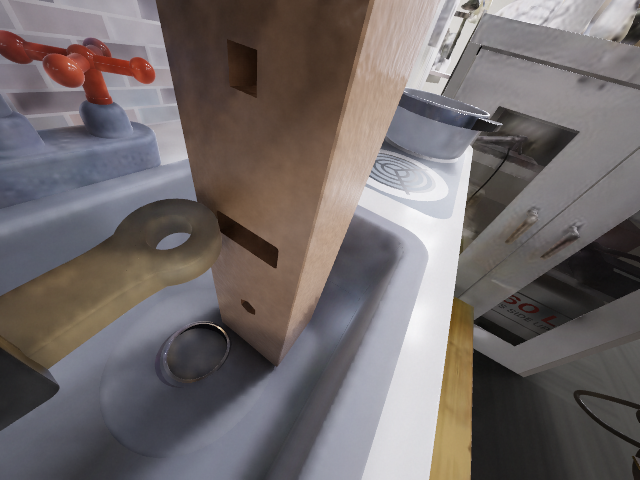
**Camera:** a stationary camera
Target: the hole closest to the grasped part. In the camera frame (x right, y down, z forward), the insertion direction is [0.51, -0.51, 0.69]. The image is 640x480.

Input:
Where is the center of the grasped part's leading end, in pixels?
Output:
(210, 216)

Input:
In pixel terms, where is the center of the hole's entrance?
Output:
(246, 239)

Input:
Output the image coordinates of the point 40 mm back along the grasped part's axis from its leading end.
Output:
(76, 299)

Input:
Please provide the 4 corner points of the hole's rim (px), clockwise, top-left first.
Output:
(216, 208), (279, 249), (276, 269), (219, 231)

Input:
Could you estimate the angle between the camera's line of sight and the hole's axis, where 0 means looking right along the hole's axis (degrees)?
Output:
61°

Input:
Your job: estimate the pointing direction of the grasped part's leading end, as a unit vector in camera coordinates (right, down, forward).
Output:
[0.56, -0.59, 0.58]

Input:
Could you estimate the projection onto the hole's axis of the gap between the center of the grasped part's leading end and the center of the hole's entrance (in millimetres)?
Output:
2.1 mm

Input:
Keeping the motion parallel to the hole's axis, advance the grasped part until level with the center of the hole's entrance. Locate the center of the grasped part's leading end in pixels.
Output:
(215, 213)

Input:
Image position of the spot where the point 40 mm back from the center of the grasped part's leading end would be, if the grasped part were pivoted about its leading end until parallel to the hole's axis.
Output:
(63, 291)

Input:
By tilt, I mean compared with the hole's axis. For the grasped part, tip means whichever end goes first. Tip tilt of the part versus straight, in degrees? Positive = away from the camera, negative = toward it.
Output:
-7°

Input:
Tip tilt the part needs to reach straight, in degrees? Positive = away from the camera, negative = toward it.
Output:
+7°

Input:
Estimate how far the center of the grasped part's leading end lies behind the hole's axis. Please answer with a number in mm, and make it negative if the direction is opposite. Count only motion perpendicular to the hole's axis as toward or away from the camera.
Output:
7.4

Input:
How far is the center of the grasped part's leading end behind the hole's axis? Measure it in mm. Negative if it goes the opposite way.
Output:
7.4

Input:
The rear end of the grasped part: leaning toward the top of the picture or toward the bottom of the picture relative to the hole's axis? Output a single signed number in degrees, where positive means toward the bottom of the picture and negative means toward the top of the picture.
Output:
4

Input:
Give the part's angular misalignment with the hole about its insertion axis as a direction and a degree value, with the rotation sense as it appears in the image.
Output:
clockwise 6 deg

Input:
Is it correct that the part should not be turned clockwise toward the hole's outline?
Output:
Yes
